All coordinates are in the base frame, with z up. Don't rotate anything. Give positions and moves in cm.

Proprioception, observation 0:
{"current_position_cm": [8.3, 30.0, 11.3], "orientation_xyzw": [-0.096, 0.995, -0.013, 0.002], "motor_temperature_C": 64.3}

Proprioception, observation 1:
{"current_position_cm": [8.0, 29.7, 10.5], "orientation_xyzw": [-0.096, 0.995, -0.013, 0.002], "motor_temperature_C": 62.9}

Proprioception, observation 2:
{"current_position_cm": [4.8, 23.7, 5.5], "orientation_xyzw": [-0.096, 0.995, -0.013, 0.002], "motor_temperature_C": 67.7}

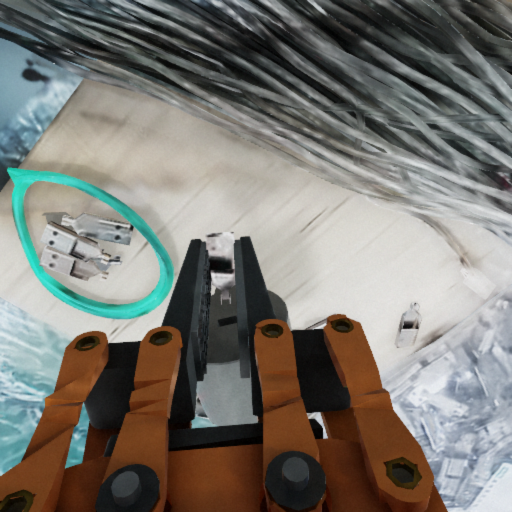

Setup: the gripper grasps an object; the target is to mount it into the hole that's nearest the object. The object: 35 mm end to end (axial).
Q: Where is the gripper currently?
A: [4.8, 23.7, 5.5]

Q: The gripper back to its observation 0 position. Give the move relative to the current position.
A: [3.5, 6.3, 5.8]
